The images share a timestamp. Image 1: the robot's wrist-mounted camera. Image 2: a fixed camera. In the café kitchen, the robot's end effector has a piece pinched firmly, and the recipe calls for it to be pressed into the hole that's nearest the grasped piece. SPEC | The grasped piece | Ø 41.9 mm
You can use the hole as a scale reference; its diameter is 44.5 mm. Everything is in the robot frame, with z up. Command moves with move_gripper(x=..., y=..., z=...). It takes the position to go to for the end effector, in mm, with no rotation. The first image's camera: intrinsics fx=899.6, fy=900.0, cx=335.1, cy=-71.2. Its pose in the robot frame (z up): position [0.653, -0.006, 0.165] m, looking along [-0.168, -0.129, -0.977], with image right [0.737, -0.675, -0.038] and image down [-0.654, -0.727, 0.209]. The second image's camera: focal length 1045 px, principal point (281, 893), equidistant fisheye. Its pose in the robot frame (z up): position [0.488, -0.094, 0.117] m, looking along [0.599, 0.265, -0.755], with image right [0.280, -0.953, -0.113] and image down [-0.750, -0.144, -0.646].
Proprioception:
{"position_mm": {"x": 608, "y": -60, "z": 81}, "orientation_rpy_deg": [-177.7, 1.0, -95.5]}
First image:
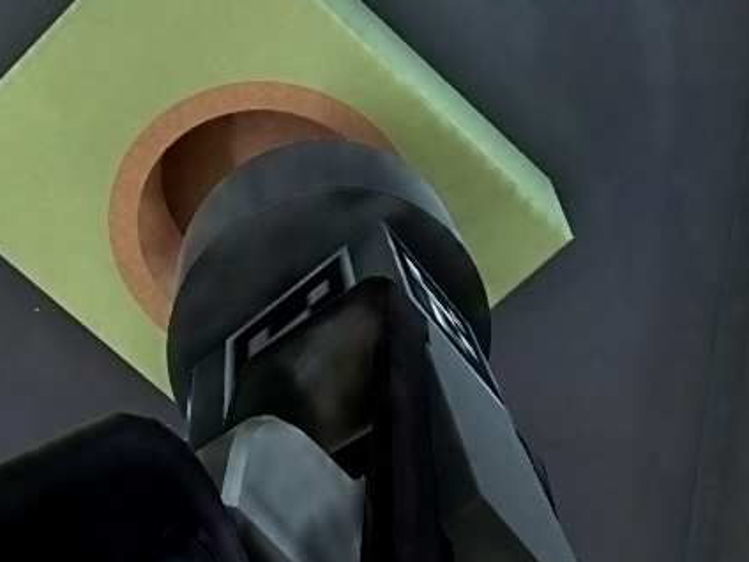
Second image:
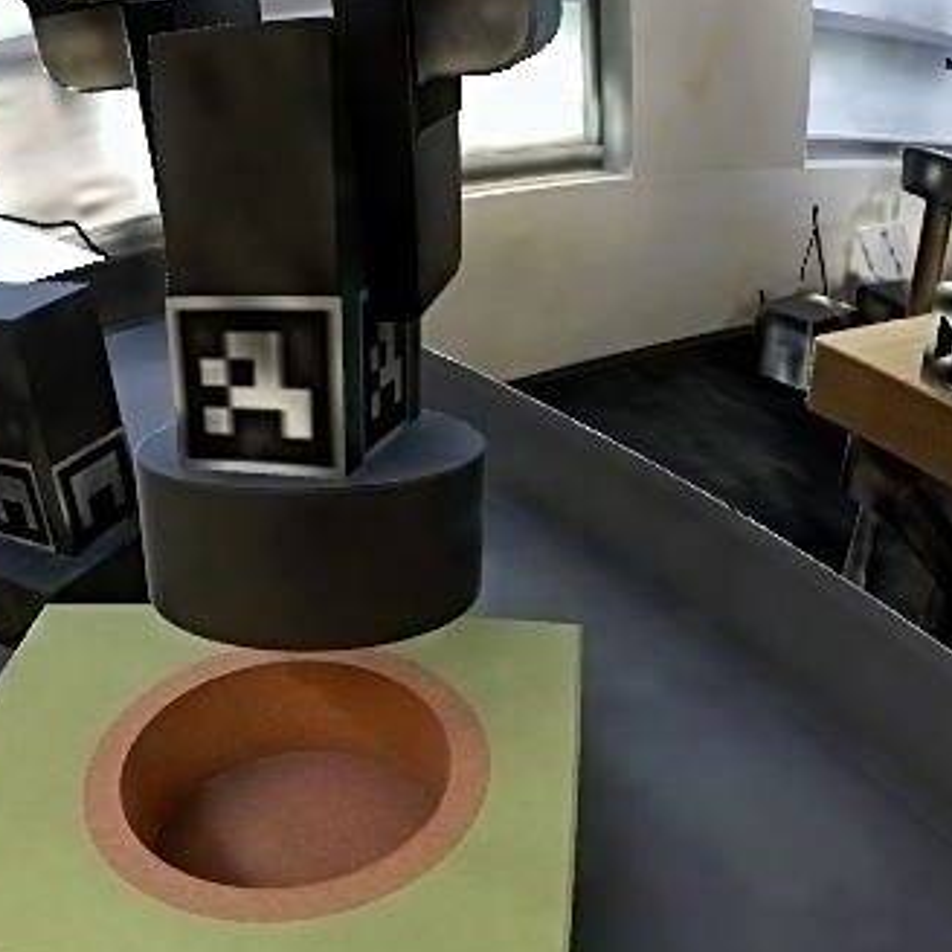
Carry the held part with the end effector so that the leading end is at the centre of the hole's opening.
move_gripper(x=596, y=-57, z=60)
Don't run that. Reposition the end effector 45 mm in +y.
move_gripper(x=608, y=-15, z=81)
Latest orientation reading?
[-177.7, 1.0, -95.5]
